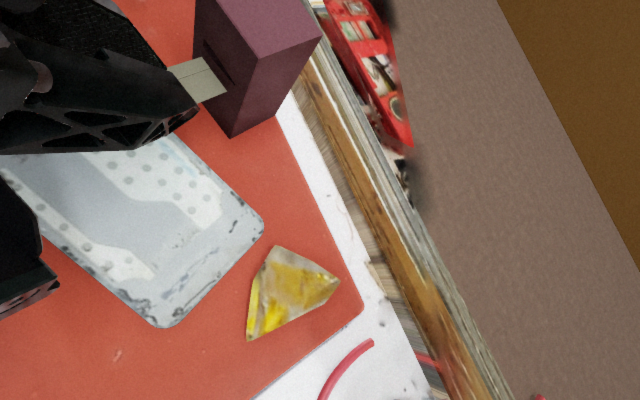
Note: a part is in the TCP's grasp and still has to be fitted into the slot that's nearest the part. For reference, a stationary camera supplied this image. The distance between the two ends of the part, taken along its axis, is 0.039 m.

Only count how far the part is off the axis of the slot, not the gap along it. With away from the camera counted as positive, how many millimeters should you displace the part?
-6.3 mm

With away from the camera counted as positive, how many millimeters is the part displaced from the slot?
6.3 mm

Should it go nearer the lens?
Yes

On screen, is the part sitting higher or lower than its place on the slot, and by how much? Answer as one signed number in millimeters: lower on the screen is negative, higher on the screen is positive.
-3.3 mm
